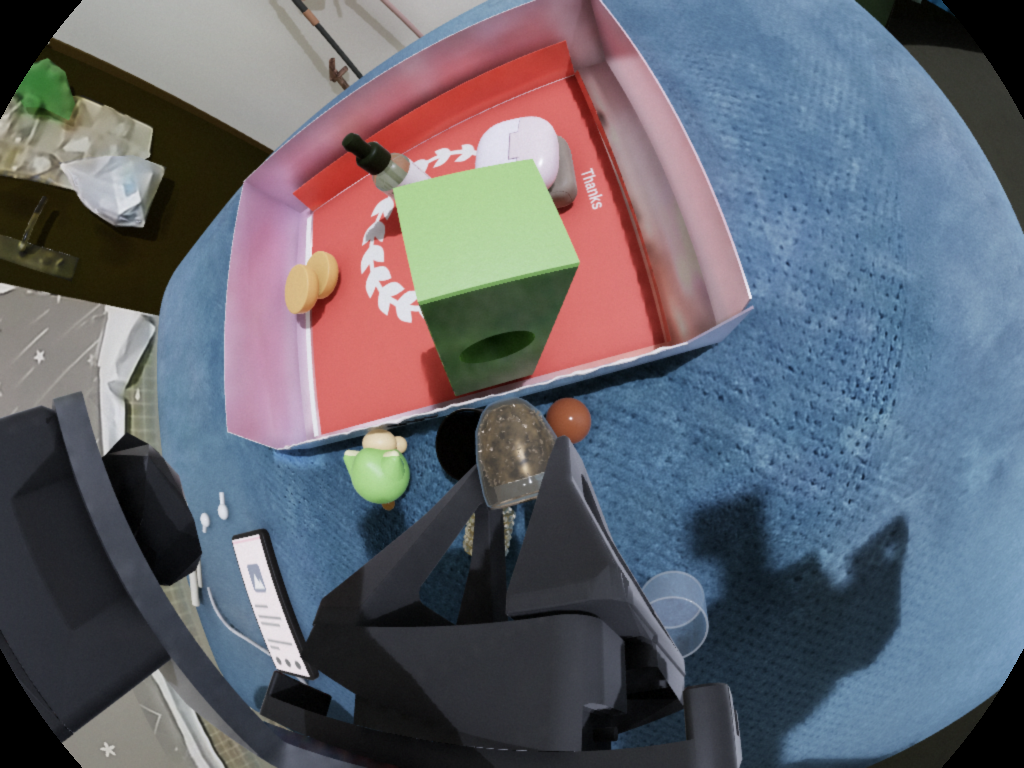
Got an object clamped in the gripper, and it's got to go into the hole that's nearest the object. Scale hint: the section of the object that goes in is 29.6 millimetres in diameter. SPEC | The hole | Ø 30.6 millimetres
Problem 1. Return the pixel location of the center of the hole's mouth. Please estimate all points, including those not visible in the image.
(497, 348)
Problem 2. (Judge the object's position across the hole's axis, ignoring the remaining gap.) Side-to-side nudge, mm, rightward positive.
4.2 mm
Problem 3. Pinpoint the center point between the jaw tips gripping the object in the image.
(526, 462)
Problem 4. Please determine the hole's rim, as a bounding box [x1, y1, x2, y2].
[459, 330, 535, 363]
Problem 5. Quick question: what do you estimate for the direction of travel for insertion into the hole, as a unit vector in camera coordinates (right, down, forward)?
[-0.29, -0.93, 0.20]
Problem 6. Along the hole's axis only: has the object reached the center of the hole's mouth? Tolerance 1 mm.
No
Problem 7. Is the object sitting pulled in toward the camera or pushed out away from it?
Pulled in toward the camera, 10.4 mm.
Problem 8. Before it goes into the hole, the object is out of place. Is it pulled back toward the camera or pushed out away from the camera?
Pulled back
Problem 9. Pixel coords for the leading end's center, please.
(502, 402)
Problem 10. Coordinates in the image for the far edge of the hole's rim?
(500, 358)
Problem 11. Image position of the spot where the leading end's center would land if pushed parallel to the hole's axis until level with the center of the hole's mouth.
(484, 343)
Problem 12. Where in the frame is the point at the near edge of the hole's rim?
(494, 335)
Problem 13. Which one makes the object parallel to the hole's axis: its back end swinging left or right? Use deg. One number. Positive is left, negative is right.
0
